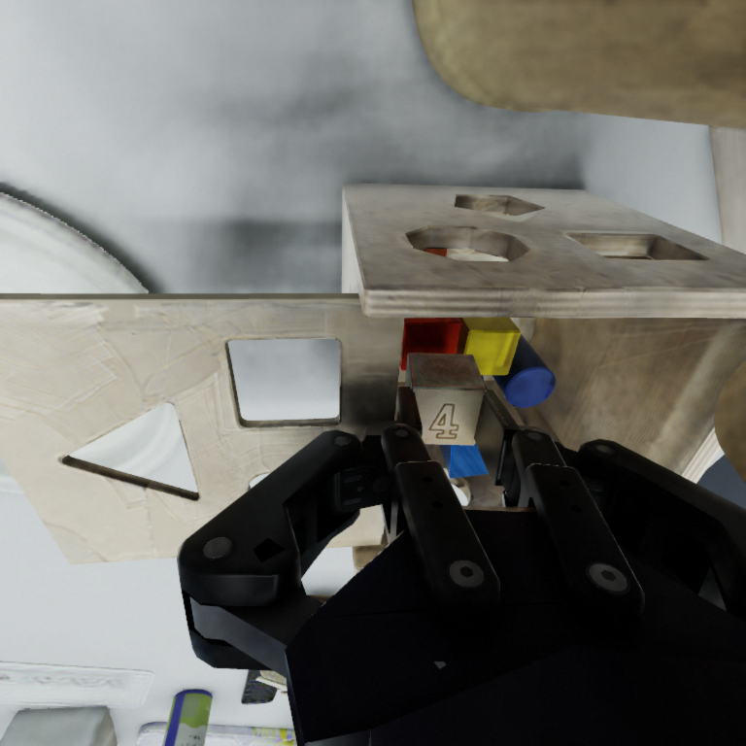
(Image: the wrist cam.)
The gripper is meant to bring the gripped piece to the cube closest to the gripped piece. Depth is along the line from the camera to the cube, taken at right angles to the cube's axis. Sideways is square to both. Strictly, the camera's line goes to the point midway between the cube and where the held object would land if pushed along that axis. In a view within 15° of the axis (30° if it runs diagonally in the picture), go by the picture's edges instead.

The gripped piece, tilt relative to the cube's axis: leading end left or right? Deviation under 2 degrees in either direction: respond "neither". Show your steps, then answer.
Leading end at (436, 380)
20 mm back along its center line: (442, 406)
If it were straight, that would be at (447, 407)
The difference has a component of 4.2 px left
At about 2.4 px/mm, that's 4.2 / 2.4 = 1.8 mm
Its rear end leans asin(1.8 / 20) = 5° that way, so its leading end points right
=> Right
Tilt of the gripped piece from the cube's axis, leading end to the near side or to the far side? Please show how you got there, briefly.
If it were straight, the gripped piece would be seen about 39° from end-on
It's seen about 34° from end-on
Its rear end leans 39 - 34 = 5° to the near side, so its leading end points to the far side
=> Far side
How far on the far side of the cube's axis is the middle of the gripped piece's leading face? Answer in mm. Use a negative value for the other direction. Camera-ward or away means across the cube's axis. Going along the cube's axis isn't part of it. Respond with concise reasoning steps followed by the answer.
Leading end at (436, 380), cube at (430, 347)
Gap along the axis ≈ 26.6 mm
Pushed straight on, it lands at (425, 350)
Its miss has a component of 0.2 px to the far side
Scale that way ≈ 1.61 px/mm
Offset = 0.2 / 1.61 = 0.1 mm
=> 0.1
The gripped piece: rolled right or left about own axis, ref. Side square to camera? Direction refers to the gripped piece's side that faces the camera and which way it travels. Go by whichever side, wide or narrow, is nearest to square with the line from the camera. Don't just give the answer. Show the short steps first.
Across its leading end, its midline runs from (405, 379) to (468, 381)
Square to the camera, that would run from (405, 386) to (468, 373)
So it's rolled about 16° right
=> Right
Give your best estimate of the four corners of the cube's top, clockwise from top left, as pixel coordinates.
(404, 323), (462, 321), (454, 369), (400, 371)
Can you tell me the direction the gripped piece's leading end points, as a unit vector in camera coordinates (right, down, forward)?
[0.01, -0.54, 0.84]
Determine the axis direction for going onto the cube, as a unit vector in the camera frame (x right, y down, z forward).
[-0.10, -0.57, 0.82]
